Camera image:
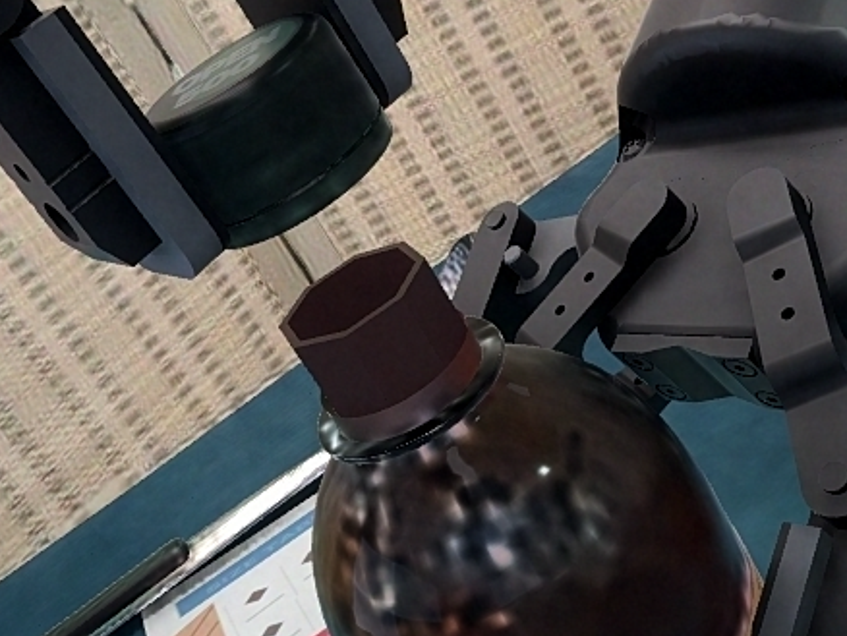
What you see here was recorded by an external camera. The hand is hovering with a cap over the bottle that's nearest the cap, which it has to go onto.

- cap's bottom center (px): (301, 182)
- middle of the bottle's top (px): (350, 293)
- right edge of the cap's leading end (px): (390, 122)
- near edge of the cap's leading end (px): (321, 212)
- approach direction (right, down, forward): [0.49, 0.80, 0.35]
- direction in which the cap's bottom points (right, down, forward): [0.51, 0.78, 0.36]
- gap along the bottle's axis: 19.8 mm
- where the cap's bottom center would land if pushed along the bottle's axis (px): (371, 294)
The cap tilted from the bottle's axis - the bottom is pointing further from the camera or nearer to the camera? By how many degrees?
0°
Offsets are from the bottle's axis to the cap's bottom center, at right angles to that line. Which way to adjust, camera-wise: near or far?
Far.
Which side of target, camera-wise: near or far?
Near.
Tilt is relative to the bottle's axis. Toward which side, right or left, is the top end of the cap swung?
left
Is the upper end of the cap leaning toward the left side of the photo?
Yes
